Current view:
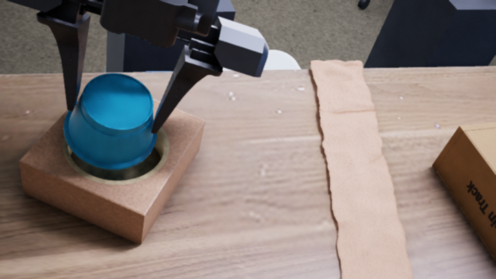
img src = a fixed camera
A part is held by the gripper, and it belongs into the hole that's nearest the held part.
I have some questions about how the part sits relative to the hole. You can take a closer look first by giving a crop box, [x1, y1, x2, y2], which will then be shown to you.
[0, 50, 210, 260]
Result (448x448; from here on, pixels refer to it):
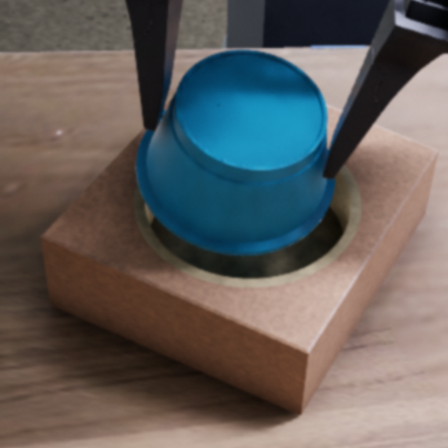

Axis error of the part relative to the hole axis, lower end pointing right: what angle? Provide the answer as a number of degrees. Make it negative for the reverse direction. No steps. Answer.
-6.2

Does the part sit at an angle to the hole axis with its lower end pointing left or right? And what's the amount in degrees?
Left, 6.2°

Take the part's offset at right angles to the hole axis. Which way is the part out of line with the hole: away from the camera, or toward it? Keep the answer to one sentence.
It is out of line away from the camera.

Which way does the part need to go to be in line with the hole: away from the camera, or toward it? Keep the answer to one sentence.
It needs to go toward the camera.

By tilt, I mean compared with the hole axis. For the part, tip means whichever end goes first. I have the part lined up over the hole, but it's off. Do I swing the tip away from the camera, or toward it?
Toward the camera.

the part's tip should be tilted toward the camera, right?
yes
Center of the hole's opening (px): [250, 200]
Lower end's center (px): [237, 172]
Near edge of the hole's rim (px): [247, 278]
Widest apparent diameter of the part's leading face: 199 px
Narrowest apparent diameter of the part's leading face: 159 px
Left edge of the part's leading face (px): [136, 161]
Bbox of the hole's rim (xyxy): [145, 129, 350, 278]
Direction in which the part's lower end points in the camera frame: [-0.33, 0.54, 0.78]
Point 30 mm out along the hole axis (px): [253, 146]
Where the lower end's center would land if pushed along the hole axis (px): [237, 186]
